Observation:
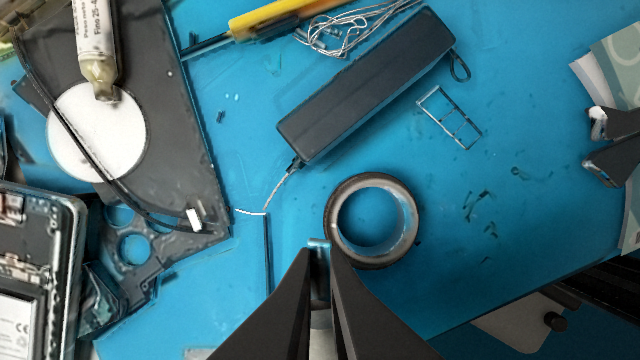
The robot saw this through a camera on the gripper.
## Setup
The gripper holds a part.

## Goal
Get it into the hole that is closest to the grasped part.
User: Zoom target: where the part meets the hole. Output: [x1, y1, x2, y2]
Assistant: [260, 220, 380, 340]
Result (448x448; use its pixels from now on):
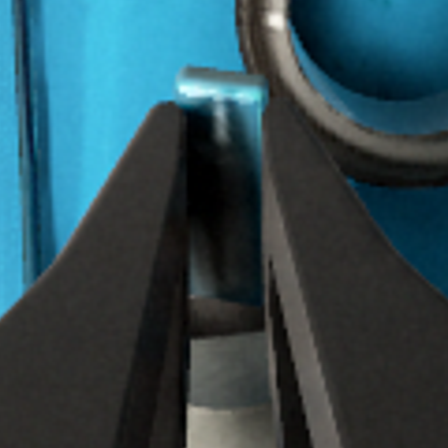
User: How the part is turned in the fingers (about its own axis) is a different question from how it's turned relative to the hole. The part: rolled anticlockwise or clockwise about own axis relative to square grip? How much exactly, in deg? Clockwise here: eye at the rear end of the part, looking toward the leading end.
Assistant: Clockwise, 15°
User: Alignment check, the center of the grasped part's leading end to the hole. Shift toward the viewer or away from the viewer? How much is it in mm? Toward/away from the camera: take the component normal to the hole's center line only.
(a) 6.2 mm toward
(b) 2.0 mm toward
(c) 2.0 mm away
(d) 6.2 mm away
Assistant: c
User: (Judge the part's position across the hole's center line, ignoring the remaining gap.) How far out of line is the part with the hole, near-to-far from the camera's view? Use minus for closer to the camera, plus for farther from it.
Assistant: -2.0 mm
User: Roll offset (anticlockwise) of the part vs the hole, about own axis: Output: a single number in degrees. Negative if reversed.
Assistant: -17
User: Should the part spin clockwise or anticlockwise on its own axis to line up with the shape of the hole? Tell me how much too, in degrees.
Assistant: Anticlockwise, 17°
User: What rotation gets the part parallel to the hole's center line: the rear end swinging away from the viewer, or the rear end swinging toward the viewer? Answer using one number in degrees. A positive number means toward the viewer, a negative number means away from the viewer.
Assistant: -4
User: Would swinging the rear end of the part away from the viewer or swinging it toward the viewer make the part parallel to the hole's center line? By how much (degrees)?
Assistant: Away, 4°
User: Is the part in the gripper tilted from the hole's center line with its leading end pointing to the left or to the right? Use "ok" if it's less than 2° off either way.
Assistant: Left
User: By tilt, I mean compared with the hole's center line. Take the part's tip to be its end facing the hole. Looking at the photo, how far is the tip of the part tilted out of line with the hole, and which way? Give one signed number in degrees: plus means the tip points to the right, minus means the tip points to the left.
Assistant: -5°
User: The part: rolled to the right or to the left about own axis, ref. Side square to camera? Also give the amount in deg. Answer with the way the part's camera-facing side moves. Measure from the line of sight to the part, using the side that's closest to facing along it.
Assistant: Left, 16°
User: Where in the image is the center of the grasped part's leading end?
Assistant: [227, 290]
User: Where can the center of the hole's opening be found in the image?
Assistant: [233, 313]
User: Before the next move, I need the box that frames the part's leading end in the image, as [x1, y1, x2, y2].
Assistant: [181, 269, 272, 313]
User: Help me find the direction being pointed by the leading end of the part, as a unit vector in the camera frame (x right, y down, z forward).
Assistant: [0.02, 0.90, 0.45]
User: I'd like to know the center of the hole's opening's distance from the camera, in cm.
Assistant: 13.4 cm
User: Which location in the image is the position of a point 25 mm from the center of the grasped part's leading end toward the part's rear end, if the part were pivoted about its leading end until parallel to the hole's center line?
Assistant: [198, 103]
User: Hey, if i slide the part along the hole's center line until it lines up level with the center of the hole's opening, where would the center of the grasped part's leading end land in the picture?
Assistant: [232, 327]
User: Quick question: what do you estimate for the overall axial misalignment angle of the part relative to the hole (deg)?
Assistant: 6°
